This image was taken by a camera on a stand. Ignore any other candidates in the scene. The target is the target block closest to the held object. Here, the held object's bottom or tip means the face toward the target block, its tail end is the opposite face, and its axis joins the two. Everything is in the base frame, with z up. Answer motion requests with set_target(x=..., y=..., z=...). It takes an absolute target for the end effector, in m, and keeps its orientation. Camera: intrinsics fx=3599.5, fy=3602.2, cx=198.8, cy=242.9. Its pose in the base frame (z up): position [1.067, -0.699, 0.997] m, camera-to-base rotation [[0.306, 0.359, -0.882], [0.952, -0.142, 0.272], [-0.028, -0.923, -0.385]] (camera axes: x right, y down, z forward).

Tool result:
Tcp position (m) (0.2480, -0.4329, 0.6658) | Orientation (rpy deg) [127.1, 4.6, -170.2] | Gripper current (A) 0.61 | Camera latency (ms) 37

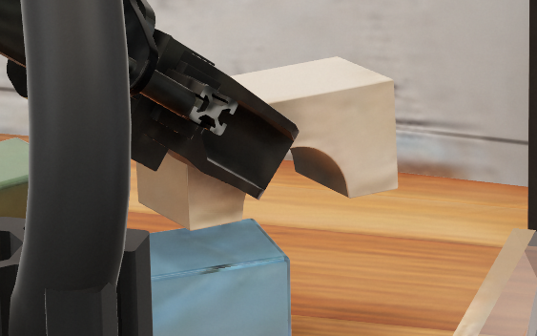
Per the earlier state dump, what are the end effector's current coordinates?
(0.2480, -0.4329, 0.6658)

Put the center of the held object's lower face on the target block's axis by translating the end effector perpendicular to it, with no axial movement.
set_target(x=0.2483, y=-0.4625, z=0.6658)
